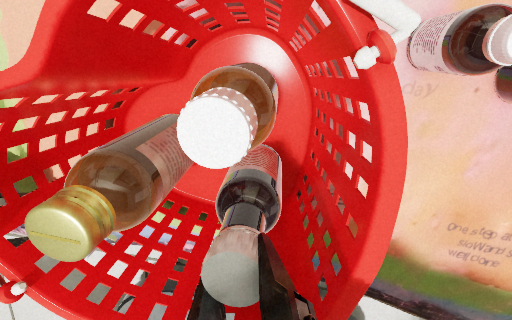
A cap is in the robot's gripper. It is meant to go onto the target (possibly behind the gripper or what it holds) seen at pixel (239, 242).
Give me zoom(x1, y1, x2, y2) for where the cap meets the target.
zoom(190, 190, 300, 300)
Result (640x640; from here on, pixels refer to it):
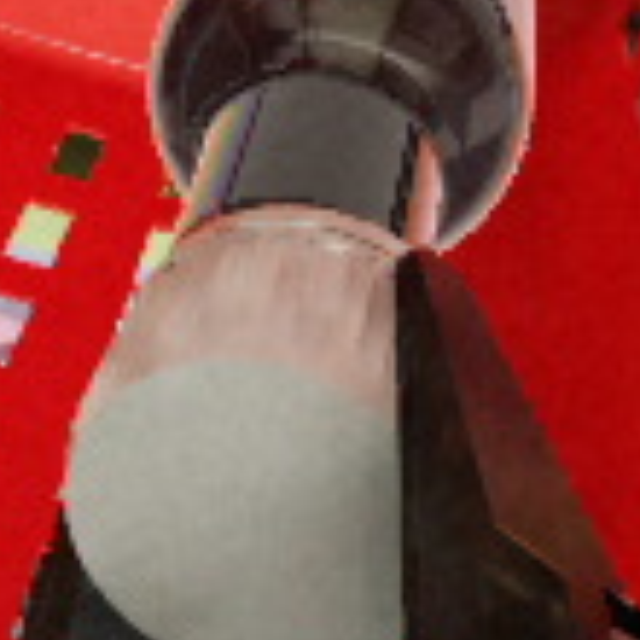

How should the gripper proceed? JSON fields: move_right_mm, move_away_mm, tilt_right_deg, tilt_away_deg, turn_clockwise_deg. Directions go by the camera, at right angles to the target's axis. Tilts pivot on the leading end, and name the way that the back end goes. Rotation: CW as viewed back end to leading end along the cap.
{"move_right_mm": -2.4, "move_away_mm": -2.6, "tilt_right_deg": 4, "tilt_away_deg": 4, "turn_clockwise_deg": 0}
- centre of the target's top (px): (290, 307)
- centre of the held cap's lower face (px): (307, 355)
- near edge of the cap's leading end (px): (340, 209)
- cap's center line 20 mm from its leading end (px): (255, 518)
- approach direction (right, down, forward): [0.10, -0.38, 0.92]
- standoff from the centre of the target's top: 2.6 mm
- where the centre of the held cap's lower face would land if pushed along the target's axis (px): (311, 335)
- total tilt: 6°
